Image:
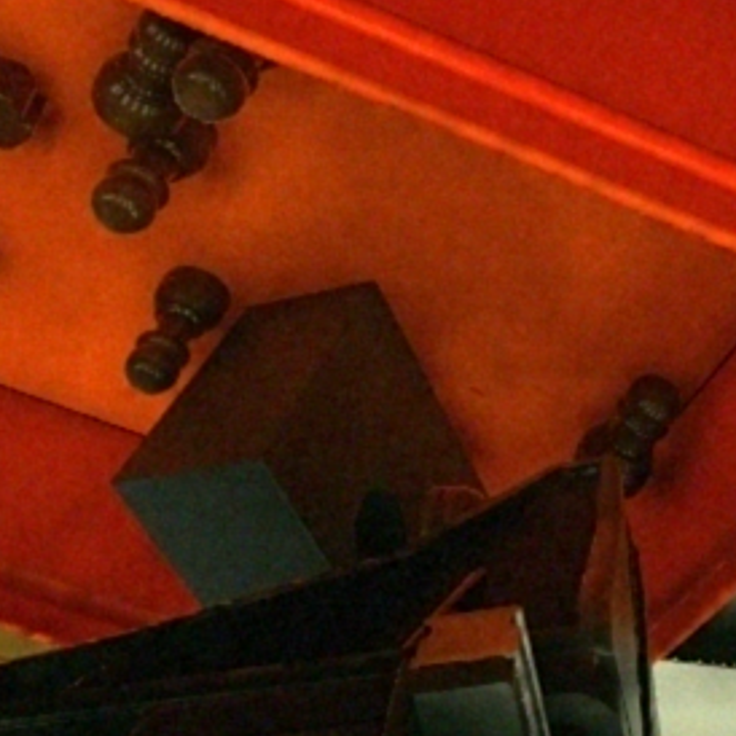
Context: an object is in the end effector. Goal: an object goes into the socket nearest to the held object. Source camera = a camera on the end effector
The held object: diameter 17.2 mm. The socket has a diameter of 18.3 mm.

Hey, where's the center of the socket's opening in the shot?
(381, 536)

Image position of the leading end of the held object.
(435, 534)

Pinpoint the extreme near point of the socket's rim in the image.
(355, 539)

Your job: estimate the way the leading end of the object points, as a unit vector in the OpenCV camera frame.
[-0.95, 0.12, 0.29]

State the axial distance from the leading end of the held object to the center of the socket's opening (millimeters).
12.1 mm

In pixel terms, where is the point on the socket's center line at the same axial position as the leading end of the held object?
(436, 531)

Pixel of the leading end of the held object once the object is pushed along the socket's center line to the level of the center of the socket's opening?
(381, 539)

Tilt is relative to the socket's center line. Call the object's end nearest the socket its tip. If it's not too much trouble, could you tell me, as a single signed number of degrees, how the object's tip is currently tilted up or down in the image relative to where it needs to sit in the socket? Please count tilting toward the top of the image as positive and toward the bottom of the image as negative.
+3°

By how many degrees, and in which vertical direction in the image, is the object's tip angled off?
3° up

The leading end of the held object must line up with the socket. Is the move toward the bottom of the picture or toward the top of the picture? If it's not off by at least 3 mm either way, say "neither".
neither

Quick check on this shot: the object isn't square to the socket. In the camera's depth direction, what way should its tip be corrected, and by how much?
Away from the camera, 6°

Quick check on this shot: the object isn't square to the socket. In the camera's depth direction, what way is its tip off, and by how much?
Toward the camera, 6°

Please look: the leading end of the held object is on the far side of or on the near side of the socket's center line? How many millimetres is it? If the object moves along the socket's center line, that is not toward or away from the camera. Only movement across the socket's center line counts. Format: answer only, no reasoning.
near side, 0.3 mm
